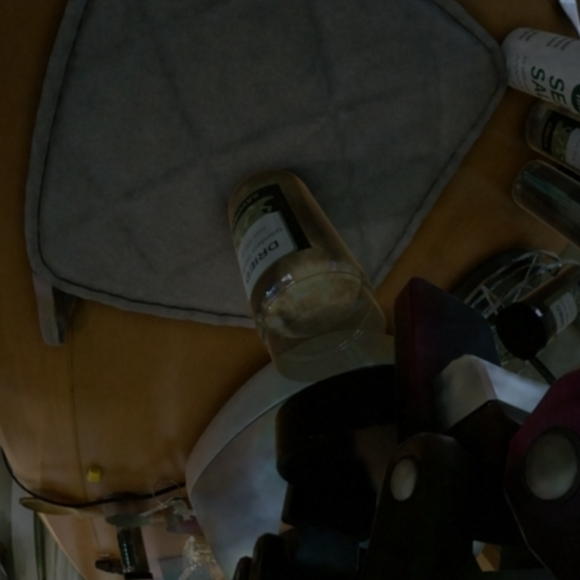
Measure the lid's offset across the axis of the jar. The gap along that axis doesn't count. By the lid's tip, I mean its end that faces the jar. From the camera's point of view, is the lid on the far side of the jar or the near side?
The near side
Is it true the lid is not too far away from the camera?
Yes
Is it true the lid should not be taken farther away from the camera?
No
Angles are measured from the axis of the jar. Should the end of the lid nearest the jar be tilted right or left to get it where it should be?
left
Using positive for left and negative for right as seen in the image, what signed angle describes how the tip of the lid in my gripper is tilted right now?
-16.0°
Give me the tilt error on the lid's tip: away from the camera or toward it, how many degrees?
Away from the camera, 5.1°
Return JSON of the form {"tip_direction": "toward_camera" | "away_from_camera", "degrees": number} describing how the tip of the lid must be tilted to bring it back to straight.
{"tip_direction": "toward_camera", "degrees": 5.1}
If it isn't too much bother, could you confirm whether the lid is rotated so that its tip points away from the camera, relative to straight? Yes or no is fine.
Yes
